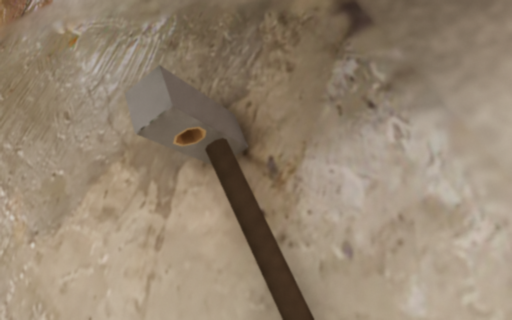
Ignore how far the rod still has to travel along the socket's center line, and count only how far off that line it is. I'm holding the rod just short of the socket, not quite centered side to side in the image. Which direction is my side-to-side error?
Rightward.

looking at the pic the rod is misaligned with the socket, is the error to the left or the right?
to the right

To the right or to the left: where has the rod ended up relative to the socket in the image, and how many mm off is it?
To the right, 11.3 mm

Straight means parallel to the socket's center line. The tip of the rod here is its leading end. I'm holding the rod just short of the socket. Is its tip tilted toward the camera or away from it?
Toward the camera.

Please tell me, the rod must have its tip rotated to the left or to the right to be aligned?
To the right.

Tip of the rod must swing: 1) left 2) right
2

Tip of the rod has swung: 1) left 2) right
1

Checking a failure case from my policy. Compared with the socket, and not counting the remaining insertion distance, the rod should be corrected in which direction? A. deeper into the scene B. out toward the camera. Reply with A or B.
A
